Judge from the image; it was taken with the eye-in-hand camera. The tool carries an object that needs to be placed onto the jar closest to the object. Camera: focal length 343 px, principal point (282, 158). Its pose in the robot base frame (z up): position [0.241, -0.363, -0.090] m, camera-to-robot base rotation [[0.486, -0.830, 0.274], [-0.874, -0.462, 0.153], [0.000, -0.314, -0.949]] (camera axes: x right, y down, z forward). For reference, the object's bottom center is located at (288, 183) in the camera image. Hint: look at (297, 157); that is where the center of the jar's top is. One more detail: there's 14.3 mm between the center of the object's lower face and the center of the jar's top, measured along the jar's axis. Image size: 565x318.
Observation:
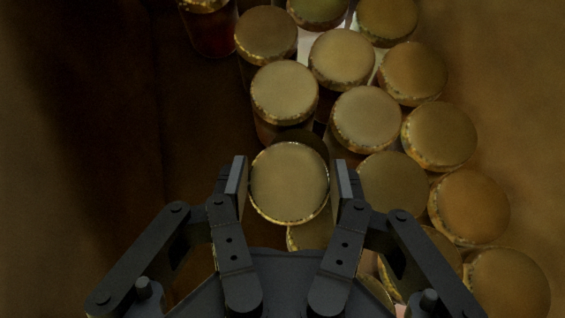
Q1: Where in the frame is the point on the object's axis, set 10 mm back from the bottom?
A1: (288, 182)
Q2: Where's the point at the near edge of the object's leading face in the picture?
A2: (284, 225)
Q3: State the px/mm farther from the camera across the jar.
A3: 1.4
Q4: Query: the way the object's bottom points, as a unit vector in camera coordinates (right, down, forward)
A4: [0.01, 0.16, 0.99]
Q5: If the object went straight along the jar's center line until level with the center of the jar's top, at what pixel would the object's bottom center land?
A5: (288, 188)
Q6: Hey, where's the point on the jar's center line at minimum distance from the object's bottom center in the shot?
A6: (298, 150)
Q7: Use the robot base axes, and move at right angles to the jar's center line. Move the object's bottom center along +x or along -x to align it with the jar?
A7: +x
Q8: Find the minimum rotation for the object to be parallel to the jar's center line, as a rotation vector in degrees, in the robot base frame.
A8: [-4, 8, 0]
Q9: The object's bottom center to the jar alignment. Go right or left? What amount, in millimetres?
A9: Right, 4.1 mm
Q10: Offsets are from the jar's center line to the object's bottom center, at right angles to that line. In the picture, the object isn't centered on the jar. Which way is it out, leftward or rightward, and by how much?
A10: Leftward, 4.1 mm
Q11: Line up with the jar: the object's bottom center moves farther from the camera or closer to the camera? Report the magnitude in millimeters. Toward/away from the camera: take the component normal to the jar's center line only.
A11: Farther, 22.3 mm
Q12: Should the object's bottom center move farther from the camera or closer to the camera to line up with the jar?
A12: Farther
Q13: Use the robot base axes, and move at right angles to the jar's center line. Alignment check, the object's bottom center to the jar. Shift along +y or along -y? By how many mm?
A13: +y, 4.7 mm
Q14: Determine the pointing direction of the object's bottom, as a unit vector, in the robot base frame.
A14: [0.14, 0.07, -0.99]
